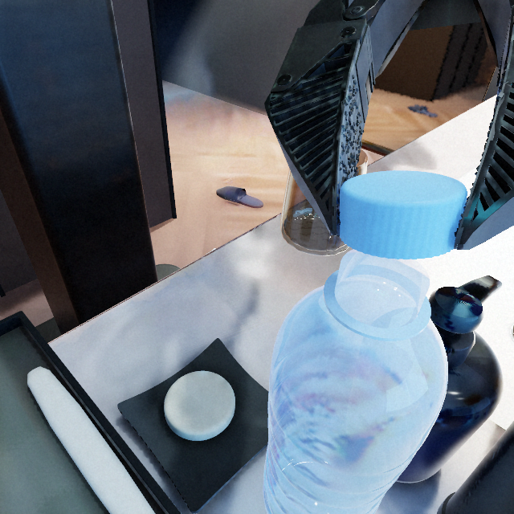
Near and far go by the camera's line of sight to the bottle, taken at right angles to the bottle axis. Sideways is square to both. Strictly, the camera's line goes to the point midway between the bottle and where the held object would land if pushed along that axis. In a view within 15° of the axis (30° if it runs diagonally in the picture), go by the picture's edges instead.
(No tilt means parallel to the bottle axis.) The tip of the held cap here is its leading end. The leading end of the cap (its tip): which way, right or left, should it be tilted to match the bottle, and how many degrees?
Left, 11°
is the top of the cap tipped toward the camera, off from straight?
no
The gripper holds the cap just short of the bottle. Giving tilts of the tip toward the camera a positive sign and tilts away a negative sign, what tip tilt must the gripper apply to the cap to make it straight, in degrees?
-8°
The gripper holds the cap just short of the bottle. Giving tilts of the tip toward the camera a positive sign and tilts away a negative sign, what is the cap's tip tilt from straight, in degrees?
+8°
